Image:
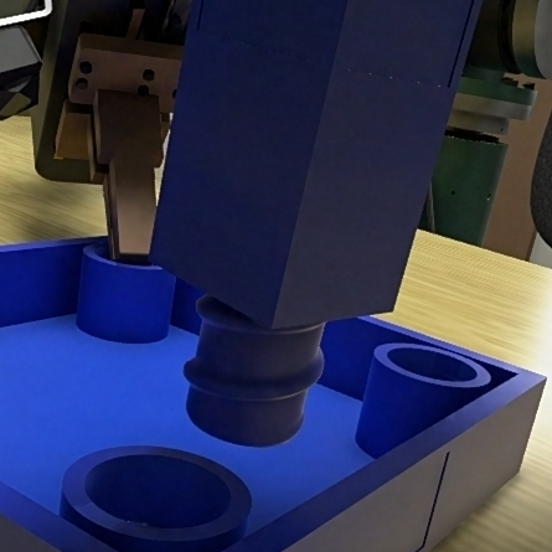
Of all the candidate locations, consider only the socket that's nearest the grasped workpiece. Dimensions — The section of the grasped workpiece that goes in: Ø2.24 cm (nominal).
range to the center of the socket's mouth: 14.6 cm
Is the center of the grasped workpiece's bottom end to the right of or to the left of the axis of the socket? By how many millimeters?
12.2 mm right
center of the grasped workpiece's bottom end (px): x=242, y=420
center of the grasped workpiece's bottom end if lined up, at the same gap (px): x=166, y=436
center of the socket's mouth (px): x=158, y=488
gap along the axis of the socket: 9.7 mm
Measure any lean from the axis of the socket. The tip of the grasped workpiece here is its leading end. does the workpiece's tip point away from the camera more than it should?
yes
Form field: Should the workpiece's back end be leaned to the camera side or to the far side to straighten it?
The back end should be leaned 2° to the far side.
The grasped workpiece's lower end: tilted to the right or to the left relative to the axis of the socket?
left
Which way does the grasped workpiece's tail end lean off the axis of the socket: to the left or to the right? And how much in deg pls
2° right
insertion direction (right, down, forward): [-0.17, 0.93, 0.33]
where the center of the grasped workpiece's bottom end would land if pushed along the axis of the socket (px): x=233, y=469
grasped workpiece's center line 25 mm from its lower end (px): x=272, y=286
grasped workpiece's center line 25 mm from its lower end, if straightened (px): x=266, y=283
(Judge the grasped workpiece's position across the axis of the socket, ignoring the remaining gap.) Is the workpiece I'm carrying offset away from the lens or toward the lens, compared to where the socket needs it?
It's offset away from the lens.
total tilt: 3°
